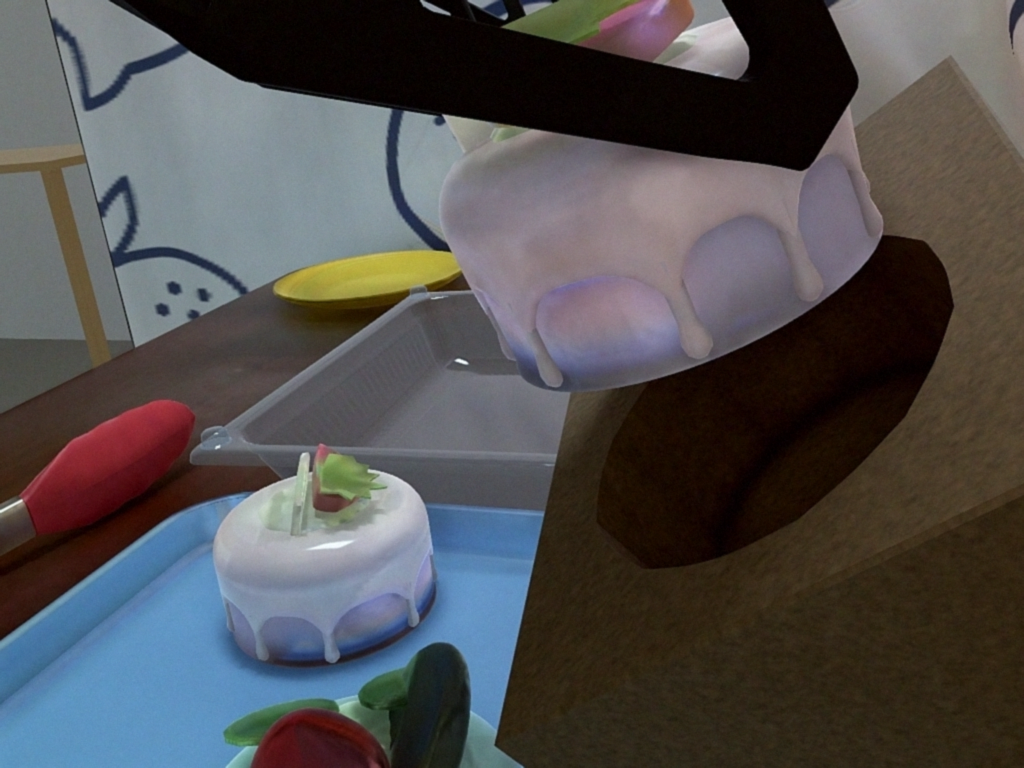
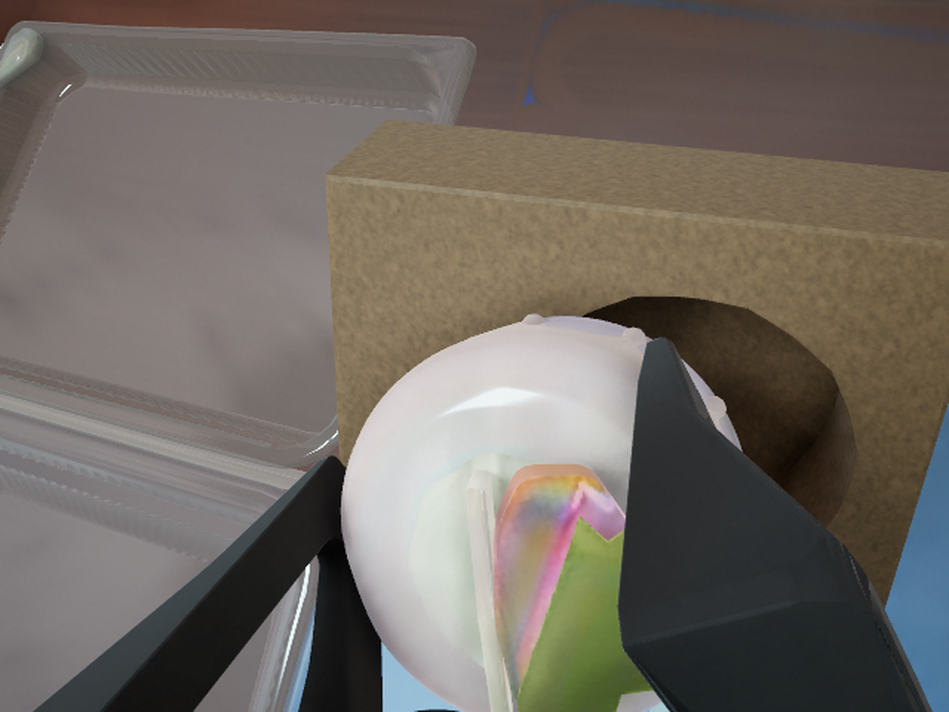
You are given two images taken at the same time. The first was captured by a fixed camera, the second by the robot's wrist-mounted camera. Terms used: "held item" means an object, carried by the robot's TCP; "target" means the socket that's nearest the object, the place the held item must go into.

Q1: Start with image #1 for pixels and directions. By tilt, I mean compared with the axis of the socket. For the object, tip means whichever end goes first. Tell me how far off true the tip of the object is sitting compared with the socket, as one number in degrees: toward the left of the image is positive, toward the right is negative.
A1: 20°
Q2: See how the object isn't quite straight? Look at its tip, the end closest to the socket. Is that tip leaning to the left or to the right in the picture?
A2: Left
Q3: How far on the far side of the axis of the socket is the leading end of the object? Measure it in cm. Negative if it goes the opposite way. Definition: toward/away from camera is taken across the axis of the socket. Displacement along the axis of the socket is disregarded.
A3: 1.77
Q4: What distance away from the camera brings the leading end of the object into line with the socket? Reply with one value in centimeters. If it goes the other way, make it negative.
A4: -1.77
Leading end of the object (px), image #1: (687, 287)
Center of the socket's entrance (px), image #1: (752, 391)
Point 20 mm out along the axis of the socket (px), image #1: (671, 310)
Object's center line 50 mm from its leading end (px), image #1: (570, 10)
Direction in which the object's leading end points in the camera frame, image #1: [0.43, 0.83, 0.35]
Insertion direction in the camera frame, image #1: [0.71, 0.64, 0.30]
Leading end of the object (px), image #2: (569, 488)
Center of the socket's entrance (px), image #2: (671, 452)
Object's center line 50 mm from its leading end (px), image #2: (487, 586)
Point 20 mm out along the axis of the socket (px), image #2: (664, 514)
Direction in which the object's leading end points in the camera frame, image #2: [0.32, -0.16, 0.93]
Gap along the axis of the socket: 1.40 cm
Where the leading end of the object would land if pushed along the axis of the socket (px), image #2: (579, 448)
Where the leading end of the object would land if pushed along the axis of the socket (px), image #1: (739, 339)
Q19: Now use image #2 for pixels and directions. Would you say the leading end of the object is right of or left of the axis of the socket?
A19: Left
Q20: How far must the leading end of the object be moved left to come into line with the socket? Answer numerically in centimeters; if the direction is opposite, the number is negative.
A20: -1.80
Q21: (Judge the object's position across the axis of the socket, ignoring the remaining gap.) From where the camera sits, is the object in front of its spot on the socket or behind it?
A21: behind
